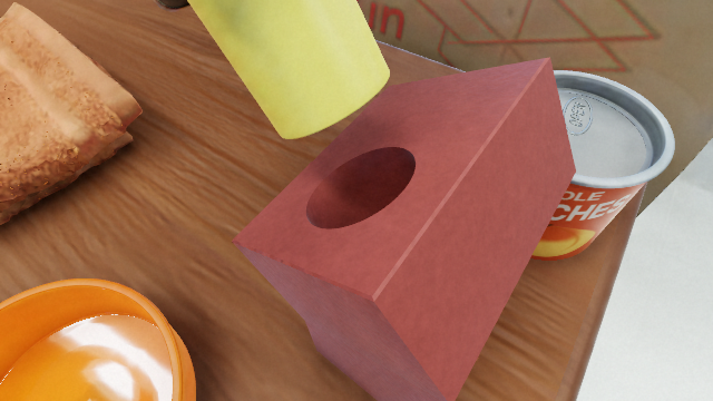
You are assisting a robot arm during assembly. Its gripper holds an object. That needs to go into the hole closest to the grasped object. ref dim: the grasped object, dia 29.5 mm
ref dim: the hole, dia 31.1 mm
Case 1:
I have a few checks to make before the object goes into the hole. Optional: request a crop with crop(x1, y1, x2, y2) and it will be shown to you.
crop(130, 0, 500, 370)
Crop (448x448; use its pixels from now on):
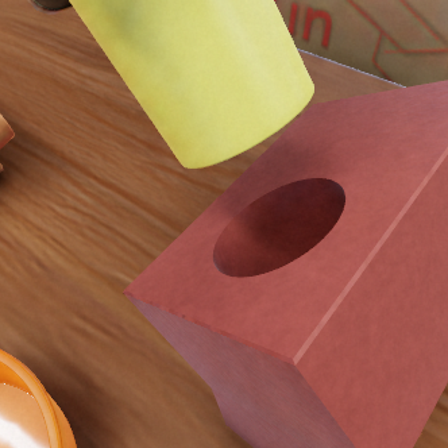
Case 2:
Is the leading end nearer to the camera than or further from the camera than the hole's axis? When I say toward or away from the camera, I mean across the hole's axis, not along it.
Further
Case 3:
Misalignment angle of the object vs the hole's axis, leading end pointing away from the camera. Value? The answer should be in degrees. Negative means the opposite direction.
-1
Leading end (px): (246, 124)
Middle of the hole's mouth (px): (276, 223)
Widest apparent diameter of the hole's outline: 149 px
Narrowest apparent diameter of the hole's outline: 71 px
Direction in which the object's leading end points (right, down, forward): [0.47, 0.74, 0.49]
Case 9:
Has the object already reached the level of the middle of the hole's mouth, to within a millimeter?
No
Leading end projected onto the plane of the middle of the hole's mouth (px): (292, 204)
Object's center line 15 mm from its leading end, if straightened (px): (204, 51)
